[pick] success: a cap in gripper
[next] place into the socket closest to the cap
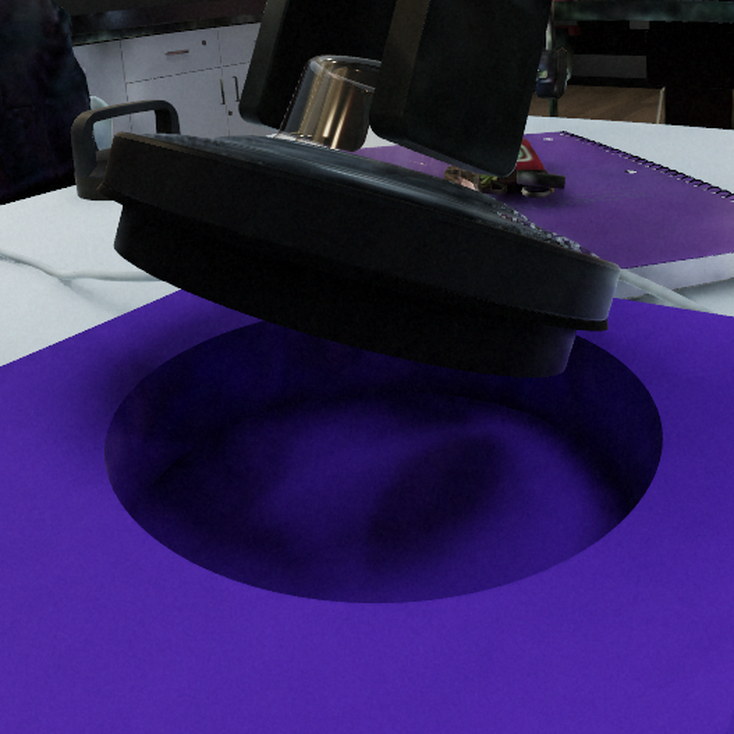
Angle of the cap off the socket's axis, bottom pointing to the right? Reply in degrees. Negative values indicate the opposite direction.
-18

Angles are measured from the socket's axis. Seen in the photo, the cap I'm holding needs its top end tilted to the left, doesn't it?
Yes

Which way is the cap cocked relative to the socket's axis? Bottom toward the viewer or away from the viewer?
toward

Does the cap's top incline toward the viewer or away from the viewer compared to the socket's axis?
away

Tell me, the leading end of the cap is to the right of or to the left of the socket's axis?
left

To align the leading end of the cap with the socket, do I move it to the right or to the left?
right

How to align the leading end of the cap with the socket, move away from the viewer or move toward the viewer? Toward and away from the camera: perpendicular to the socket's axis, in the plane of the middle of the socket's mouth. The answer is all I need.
toward

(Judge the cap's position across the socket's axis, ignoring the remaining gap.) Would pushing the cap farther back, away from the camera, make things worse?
Yes
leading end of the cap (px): [341, 298]
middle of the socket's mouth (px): [383, 406]
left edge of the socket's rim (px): [115, 411]
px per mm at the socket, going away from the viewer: 3.3
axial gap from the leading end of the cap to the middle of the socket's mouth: 14.6 mm
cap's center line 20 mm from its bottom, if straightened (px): [333, 166]
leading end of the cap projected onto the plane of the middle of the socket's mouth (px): [345, 384]
